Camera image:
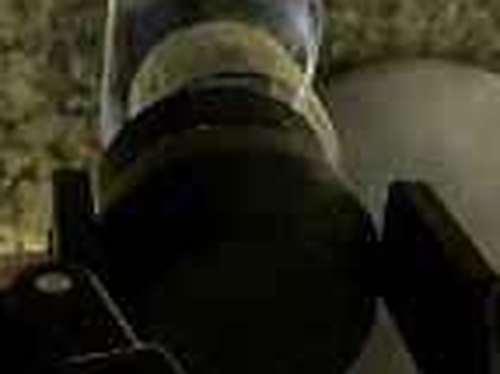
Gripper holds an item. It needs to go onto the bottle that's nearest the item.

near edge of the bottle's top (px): (212, 79)
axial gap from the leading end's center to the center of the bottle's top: 5.4 mm
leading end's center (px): (212, 186)
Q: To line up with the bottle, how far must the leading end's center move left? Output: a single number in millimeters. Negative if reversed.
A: -5.4
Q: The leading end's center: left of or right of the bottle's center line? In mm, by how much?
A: left, 5.4 mm
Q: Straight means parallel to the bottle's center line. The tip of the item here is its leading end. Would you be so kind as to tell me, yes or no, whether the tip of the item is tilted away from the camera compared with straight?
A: No
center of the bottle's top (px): (235, 173)
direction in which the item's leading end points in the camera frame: [-0.01, -0.49, 0.87]
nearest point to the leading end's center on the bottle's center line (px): (238, 183)
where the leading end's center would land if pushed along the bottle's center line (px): (209, 175)
